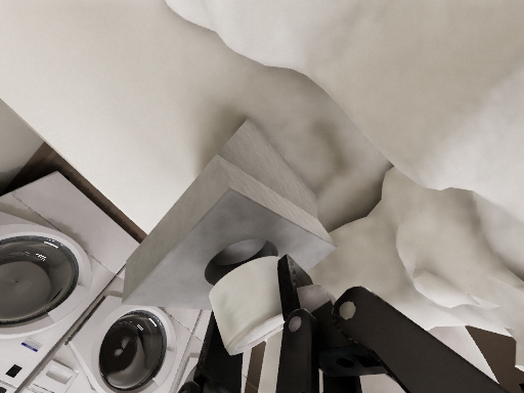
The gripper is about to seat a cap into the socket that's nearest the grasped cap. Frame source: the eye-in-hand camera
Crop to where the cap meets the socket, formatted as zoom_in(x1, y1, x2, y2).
zoom_in(120, 200, 300, 380)
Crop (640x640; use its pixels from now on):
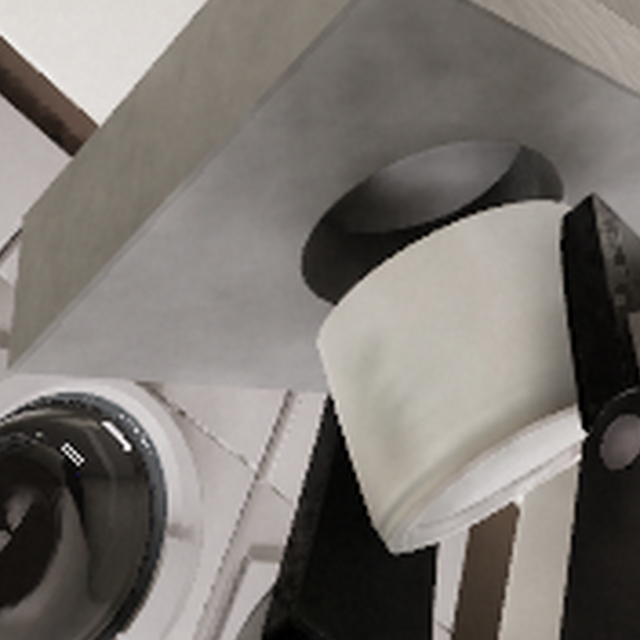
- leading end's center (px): [458, 281]
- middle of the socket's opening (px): [440, 233]
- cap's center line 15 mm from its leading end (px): [498, 375]
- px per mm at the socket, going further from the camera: 3.2
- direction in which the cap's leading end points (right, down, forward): [-0.42, -0.69, 0.59]
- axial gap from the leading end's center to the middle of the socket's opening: 10.3 mm
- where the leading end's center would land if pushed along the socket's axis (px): [440, 226]
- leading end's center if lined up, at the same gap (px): [459, 288]
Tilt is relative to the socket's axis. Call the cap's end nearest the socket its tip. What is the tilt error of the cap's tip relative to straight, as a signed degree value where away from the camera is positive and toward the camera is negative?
-8°
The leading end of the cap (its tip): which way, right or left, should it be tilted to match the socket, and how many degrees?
Right, 4°
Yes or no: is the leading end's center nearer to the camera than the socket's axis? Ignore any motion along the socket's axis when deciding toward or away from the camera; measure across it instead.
yes
